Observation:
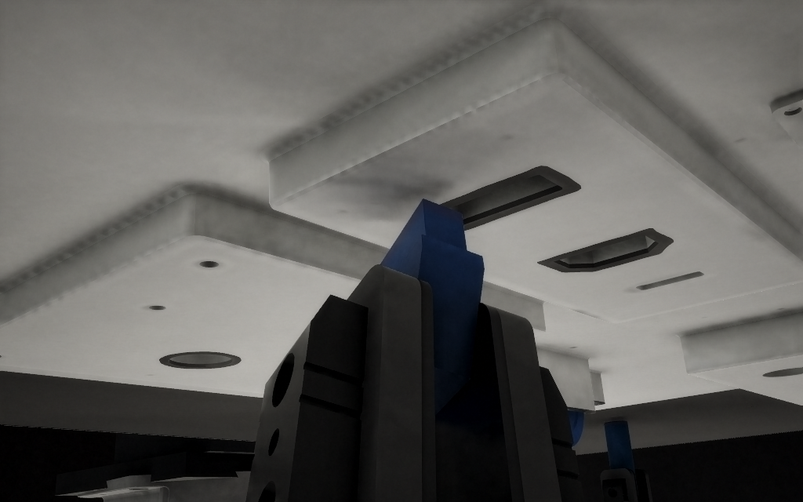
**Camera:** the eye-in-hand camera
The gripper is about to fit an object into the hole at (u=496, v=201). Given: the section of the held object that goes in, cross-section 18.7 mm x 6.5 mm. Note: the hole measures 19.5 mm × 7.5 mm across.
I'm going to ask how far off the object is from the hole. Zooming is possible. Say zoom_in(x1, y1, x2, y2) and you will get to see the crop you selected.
zoom_in(230, 30, 650, 450)
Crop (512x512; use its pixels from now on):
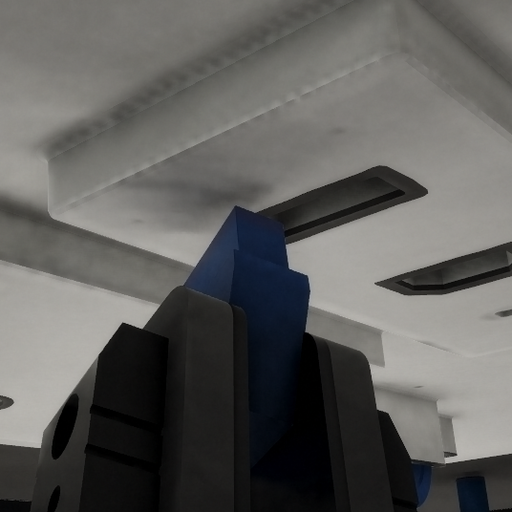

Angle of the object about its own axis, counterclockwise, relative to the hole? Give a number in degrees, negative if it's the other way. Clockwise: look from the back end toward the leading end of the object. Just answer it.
22

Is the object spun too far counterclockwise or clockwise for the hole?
Counterclockwise

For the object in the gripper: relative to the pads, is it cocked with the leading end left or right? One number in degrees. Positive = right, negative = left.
0

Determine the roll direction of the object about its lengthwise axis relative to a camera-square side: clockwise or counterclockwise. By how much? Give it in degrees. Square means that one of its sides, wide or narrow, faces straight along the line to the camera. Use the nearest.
Clockwise, 29 degrees

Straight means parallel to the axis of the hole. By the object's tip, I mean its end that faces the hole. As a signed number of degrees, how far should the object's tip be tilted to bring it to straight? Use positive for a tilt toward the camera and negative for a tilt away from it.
+27°

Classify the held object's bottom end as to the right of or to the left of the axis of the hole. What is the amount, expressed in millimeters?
Left, 13 mm

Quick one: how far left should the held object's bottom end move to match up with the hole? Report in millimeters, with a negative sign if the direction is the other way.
-13
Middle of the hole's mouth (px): (325, 209)
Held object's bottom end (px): (224, 266)
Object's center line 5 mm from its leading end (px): (225, 294)
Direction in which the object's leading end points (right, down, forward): [-0.02, -0.68, 0.73]
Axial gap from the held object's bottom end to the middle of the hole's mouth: 7 mm
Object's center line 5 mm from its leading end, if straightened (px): (226, 304)
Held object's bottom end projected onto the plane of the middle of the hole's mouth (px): (220, 217)
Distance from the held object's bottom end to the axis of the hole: 13 mm
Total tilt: 27 degrees
